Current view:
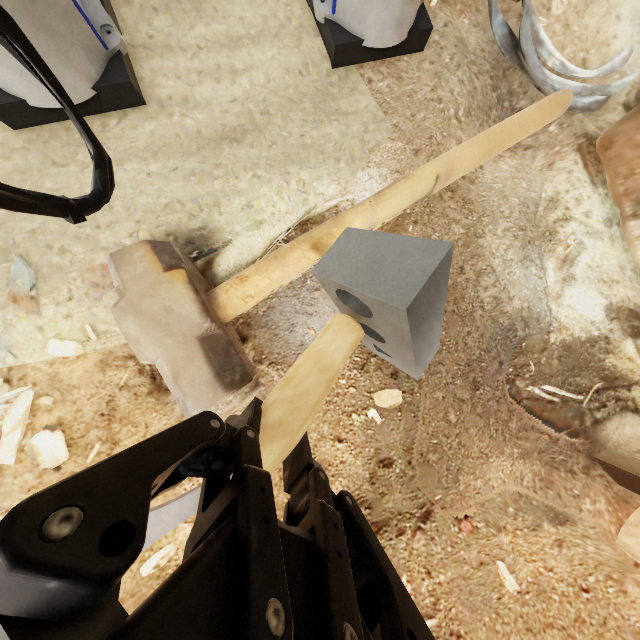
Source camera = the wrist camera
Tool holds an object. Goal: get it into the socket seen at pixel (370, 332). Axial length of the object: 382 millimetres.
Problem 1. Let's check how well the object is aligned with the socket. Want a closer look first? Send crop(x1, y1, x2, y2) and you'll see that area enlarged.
crop(200, 220, 460, 480)
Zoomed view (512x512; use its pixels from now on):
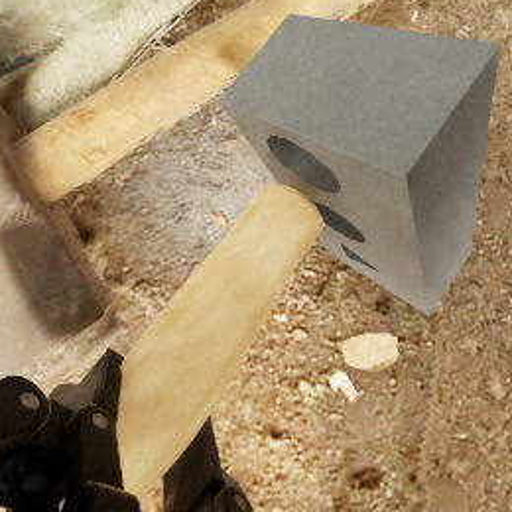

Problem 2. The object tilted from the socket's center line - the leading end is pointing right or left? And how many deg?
left, 3 deg

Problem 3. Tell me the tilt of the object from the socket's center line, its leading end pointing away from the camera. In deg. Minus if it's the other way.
12

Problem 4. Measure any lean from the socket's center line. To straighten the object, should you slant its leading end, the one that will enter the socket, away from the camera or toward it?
toward

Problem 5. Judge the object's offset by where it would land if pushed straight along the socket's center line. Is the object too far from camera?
No

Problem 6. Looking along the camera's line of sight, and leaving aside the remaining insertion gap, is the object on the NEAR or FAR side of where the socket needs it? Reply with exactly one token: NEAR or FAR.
NEAR
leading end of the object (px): (294, 204)
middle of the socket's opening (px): (334, 221)
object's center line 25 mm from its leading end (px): (262, 249)
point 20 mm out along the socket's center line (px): (311, 254)
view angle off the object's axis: 67 deg
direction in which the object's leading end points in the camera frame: [0.58, -0.75, 0.32]
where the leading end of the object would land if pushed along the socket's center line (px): (306, 187)
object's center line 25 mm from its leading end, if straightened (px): (259, 250)
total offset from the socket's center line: 30.4 mm
